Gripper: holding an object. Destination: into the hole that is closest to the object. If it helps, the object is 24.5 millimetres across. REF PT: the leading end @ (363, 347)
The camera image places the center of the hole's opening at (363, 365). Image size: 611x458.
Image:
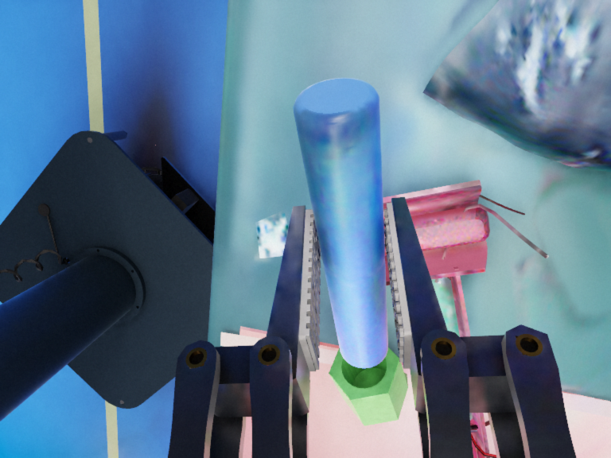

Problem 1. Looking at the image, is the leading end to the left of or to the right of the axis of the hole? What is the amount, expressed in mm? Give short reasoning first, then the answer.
Leading end at (363, 347), hole at (363, 365)
Gap along the axis ≈ 24.5 mm
Pushed straight in, it lands at (371, 367)
Its miss has a component of 6.6 px right
Scale that way ≈ 1.79 px/mm
Offset = 6.6 / 1.79 = 3.7 mm
Final answer: right, 3.7 mm
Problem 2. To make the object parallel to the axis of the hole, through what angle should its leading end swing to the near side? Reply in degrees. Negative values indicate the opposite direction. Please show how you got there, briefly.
Leading end at (363, 347)
50 mm back along its center line: (357, 289)
If it were straight, that would be at (343, 295)
The difference has a component of 0.0 px to the far side
At about 1.92 px/mm, that's 0.0 / 1.92 = 0.0 mm
Its tail end leans asin(0.0 / 50) = 0° that way
Final answer: 0
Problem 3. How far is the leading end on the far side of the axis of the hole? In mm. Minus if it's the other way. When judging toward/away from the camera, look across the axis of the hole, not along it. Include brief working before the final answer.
Leading end at (363, 347), hole at (363, 365)
Gap along the axis ≈ 24.5 mm
Pushed straight in, it lands at (371, 367)
Its miss has a component of 5.0 px to the near side
Scale that way ≈ 1.71 px/mm
Offset = 5.0 / 1.71 = 2.9 mm
Final answer: -2.9
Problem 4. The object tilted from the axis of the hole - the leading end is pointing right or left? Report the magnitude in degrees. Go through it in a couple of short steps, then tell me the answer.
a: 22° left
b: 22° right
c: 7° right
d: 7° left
Leading end at (363, 347)
50 mm back along its center line: (357, 289)
If it were straight, that would be at (343, 295)
The difference has a component of 15.0 px right
At about 2.31 px/mm, that's 15.0 / 2.31 = 6.5 mm
Its tail end leans asin(6.5 / 50) = 7° that way, so its leading end points left
Final answer: d
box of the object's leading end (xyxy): [340, 327, 387, 369]
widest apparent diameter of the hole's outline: 46 px
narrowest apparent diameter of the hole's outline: 43 px
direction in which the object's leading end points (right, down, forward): [0.15, 0.70, 0.70]
